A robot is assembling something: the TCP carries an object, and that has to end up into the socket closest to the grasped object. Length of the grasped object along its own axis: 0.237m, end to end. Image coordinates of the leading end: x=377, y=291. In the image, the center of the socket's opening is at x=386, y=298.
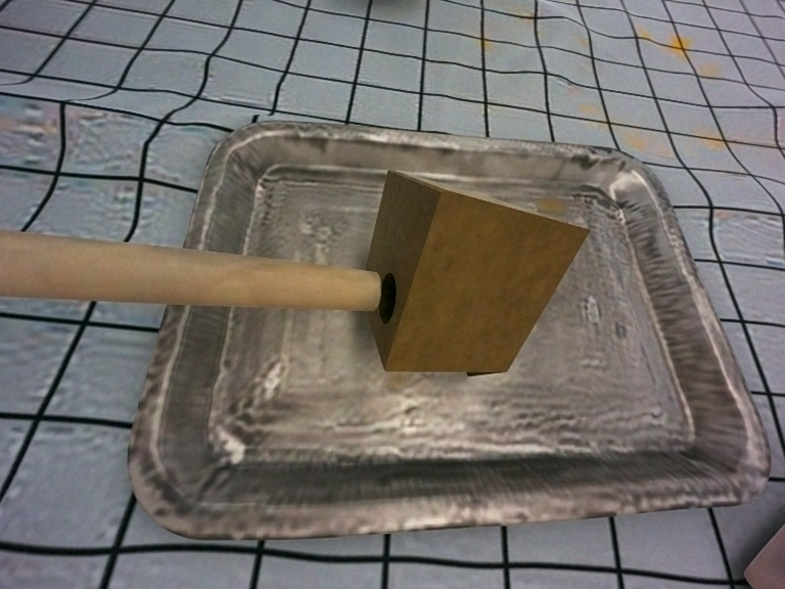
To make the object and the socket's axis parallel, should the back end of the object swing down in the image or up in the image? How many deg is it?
1 degree up
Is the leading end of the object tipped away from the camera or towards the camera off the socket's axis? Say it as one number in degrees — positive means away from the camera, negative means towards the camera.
-4
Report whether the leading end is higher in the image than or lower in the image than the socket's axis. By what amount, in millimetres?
1.6 mm higher
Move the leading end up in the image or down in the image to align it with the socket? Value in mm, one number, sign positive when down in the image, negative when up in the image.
1.6
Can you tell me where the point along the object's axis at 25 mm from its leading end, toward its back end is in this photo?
x=288, y=284
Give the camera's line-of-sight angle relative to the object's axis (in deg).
78
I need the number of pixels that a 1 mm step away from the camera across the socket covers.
1.1
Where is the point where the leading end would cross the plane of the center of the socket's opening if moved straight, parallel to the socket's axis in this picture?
x=386, y=293
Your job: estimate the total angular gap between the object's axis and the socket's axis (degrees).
5
